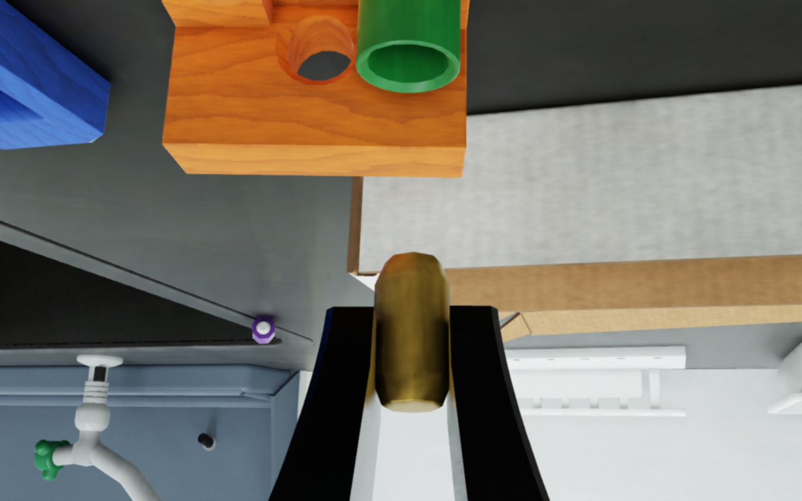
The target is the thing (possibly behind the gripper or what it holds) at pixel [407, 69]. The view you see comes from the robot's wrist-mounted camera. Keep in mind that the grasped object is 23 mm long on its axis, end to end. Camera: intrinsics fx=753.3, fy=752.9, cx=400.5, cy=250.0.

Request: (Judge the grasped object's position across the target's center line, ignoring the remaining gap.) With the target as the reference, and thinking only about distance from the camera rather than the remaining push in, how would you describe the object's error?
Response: Closer to the camera than the target

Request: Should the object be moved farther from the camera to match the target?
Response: Yes

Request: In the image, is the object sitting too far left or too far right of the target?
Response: Right

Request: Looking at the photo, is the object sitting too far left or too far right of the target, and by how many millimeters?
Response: Too far right, 1.7 mm

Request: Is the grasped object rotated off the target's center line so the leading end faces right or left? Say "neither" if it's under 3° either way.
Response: neither

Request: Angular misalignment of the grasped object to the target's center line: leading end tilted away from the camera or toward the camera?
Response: away

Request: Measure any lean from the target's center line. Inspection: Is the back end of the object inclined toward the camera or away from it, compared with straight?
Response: The back end is inclined 9° toward the camera.

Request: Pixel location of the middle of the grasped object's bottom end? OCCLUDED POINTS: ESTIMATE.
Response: [413, 261]

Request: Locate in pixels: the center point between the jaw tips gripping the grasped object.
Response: [412, 334]

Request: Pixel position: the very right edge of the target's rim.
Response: [452, 70]

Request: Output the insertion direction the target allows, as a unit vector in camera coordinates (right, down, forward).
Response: [0.03, -0.96, 0.26]

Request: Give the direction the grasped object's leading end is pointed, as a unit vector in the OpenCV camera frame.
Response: [0.01, -0.91, 0.40]

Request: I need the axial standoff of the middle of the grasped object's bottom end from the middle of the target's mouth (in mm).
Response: 34.8 mm

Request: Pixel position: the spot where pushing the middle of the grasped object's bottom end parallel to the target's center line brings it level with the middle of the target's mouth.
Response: [417, 63]

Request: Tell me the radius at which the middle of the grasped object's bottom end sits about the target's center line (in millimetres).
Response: 2.6 mm
